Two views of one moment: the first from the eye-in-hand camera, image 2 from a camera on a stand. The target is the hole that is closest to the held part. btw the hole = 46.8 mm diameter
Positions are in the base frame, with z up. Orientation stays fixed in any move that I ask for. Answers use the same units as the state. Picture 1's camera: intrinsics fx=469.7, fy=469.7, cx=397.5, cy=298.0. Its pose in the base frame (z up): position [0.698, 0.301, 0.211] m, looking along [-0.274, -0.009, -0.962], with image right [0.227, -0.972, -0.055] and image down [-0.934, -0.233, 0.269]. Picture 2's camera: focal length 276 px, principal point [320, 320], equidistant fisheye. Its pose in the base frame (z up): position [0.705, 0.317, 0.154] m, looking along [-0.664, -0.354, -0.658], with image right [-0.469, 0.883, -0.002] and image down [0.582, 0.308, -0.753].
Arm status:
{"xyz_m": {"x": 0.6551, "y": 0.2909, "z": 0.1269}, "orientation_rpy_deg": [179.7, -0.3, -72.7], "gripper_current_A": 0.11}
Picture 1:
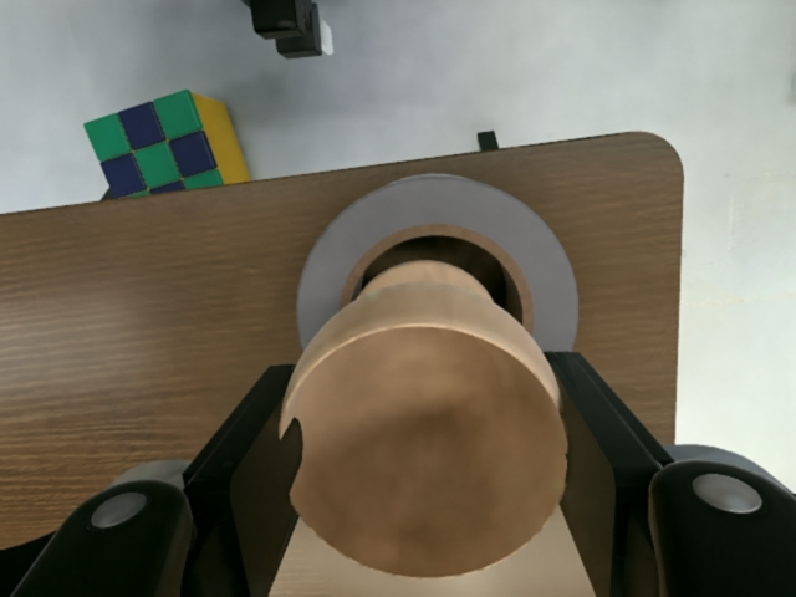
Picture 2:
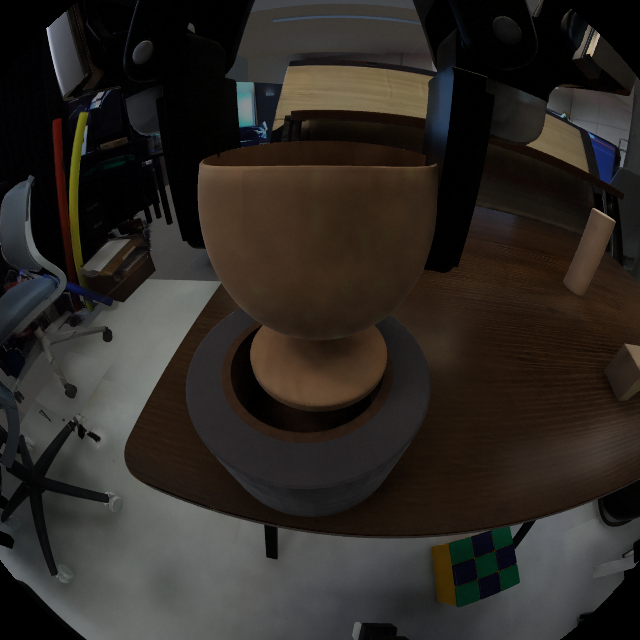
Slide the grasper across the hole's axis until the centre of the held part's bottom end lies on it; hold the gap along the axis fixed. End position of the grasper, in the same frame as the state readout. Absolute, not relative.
{"x": 0.6589, "y": 0.2888, "z": 0.1269}
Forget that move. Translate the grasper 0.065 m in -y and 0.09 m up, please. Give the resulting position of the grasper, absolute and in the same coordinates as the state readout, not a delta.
{"x": 0.6551, "y": 0.2259, "z": 0.2169}
